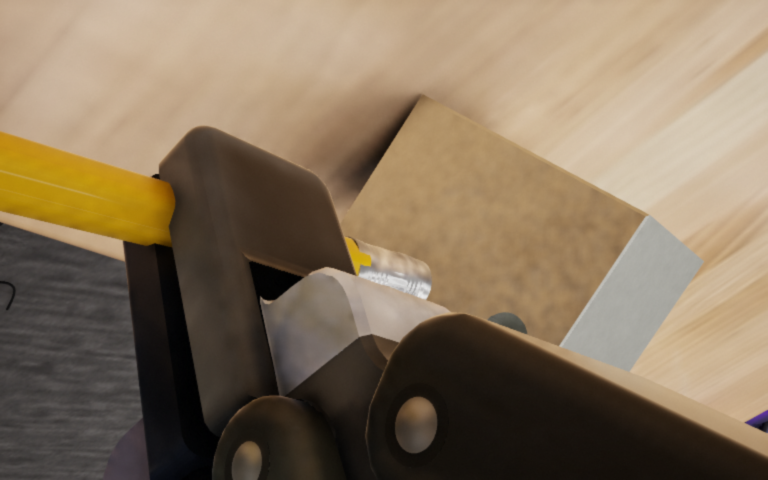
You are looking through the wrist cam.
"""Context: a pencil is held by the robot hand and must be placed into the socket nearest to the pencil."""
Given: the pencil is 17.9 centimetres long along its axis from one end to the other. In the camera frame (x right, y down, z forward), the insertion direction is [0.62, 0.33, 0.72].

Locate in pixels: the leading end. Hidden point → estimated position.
(413, 284)
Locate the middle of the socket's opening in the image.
(500, 340)
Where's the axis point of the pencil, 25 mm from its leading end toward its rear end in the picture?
(291, 251)
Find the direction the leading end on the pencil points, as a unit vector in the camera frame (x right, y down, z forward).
[0.66, 0.21, 0.73]
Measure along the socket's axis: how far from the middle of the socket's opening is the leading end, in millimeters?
29 mm
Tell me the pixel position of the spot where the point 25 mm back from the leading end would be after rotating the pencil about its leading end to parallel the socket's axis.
(298, 228)
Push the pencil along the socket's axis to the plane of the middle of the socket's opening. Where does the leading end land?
(513, 333)
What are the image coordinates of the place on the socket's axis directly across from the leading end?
(399, 293)
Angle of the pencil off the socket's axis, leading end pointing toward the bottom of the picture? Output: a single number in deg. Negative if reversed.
-7
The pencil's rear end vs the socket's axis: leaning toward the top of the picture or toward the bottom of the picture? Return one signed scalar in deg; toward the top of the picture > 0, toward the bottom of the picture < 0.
-7
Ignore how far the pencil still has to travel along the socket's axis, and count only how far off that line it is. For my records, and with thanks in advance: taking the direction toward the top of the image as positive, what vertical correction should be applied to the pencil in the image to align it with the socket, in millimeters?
-2 mm
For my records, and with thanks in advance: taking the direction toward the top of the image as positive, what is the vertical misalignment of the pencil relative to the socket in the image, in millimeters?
+2 mm
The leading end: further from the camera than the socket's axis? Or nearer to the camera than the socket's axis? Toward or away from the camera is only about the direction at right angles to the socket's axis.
Nearer
